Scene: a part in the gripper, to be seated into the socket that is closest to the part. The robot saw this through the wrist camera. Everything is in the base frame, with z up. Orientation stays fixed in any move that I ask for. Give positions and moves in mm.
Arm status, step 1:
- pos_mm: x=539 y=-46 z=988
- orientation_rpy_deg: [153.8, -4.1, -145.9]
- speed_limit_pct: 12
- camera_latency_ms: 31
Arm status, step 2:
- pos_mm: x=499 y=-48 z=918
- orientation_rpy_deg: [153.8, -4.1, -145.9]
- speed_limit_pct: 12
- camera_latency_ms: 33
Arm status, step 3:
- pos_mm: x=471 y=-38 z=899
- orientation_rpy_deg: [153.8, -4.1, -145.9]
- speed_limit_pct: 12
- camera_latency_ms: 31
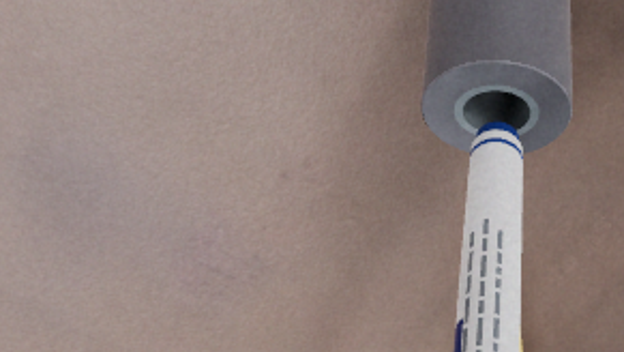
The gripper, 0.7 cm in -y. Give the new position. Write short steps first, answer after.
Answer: Now at x=471 y=-38 z=899
Move by x=0 y=-7 z=0
x: 471 + 0 = 471
y: -38 - 7 = -45
z: 899 + 0 = 899
Answer: x=471 y=-45 z=899
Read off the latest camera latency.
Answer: 31 ms
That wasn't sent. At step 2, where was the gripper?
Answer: x=499 y=-48 z=918
